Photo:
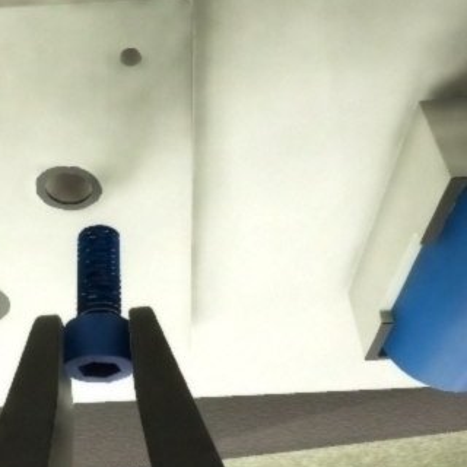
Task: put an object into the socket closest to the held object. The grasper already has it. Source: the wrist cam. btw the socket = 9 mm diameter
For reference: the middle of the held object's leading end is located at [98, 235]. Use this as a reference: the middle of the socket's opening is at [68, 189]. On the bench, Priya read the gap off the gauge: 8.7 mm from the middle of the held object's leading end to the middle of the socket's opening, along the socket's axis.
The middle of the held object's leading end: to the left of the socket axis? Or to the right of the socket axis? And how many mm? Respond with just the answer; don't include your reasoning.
Right, 6 mm
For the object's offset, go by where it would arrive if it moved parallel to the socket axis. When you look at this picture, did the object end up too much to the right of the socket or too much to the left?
right
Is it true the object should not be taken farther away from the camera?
Yes
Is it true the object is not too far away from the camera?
No
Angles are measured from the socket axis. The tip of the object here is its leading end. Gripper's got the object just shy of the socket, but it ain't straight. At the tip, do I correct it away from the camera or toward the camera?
Away
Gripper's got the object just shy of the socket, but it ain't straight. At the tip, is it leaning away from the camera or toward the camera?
Toward
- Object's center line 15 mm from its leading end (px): [99, 303]
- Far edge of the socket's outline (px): [68, 204]
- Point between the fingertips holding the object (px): [90, 320]
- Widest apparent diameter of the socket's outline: 47 px
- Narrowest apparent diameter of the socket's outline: 32 px
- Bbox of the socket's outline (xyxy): [44, 172, 91, 204]
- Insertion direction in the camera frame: [-0.02, -0.81, 0.58]
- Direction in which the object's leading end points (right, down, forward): [-0.04, -0.85, 0.52]
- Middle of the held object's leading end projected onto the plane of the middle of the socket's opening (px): [99, 202]
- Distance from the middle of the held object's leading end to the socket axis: 7 mm
